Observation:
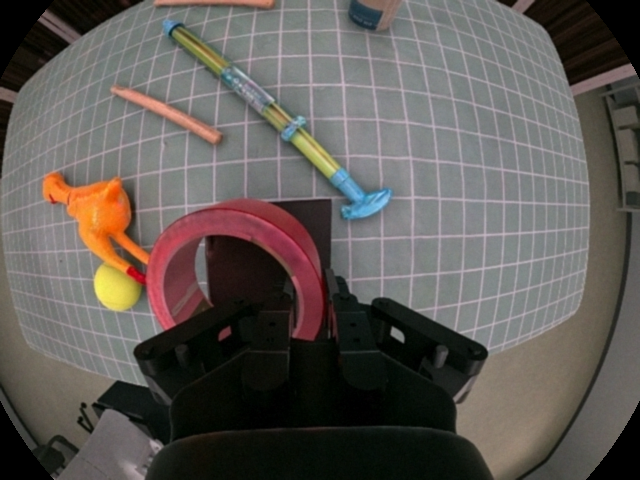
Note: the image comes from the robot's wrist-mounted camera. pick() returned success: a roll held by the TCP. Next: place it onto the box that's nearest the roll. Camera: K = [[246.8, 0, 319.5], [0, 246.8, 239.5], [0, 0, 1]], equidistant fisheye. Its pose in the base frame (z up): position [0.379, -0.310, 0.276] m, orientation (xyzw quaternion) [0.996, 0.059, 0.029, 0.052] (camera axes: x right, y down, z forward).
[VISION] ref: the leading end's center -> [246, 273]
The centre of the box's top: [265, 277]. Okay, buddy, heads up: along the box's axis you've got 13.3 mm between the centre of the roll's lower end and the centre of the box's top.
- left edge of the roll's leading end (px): [180, 272]
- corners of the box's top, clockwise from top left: [203, 201], [332, 201], [328, 344], [213, 340]
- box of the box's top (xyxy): [203, 201, 332, 344]
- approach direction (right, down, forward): [-0.05, -0.11, 0.99]
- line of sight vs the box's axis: 18°
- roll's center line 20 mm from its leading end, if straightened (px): [238, 281]
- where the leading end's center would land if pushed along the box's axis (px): [250, 269]

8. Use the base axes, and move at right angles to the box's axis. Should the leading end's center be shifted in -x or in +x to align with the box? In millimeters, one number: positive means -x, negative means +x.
-12.3

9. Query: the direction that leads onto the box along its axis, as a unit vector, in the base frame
[0.00, 0.00, -1.00]

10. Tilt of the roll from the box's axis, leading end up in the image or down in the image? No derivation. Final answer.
up

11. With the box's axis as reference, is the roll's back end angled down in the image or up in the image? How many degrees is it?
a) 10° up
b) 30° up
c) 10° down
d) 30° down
c

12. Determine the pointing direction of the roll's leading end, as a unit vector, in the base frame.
[-0.03, 0.17, -0.98]

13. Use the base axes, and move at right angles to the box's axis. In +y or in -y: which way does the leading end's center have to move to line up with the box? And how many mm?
4.7 mm -y

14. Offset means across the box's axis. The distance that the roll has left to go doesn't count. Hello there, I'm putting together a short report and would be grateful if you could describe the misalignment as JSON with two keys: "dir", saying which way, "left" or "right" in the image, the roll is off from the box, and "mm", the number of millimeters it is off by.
{"dir": "left", "mm": 11.6}

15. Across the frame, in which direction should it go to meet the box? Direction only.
right

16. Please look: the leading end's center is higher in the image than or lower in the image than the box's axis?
higher

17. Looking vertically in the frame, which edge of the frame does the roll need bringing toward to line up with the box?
The bottom edge
